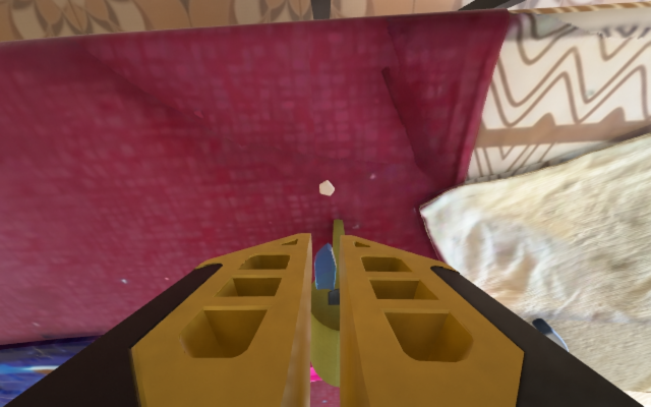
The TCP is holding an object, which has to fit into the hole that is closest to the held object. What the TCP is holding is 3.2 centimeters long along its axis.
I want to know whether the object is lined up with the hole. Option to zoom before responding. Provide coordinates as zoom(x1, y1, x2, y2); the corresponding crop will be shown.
zoom(260, 200, 380, 320)
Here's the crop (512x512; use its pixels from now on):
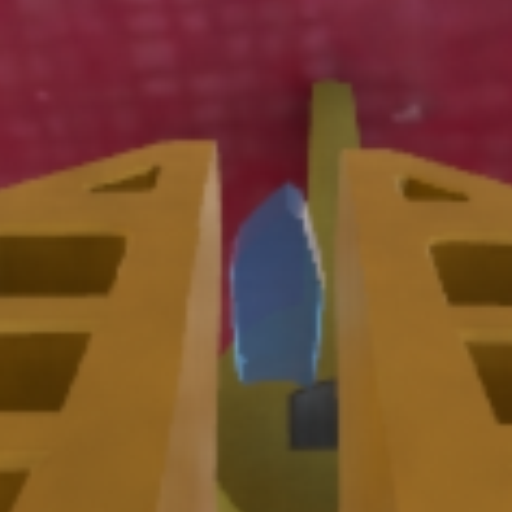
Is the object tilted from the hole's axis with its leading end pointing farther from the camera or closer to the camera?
Farther
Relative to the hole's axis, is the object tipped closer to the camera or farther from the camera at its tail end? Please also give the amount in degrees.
Closer, 17.7°
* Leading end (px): (277, 371)
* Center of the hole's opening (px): (355, 411)
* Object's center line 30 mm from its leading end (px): (279, 213)
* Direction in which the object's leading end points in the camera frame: [-0.01, 0.70, 0.71]
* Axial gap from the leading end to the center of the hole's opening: 5.5 mm
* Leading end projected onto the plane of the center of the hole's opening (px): (277, 407)
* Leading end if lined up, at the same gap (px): (357, 375)
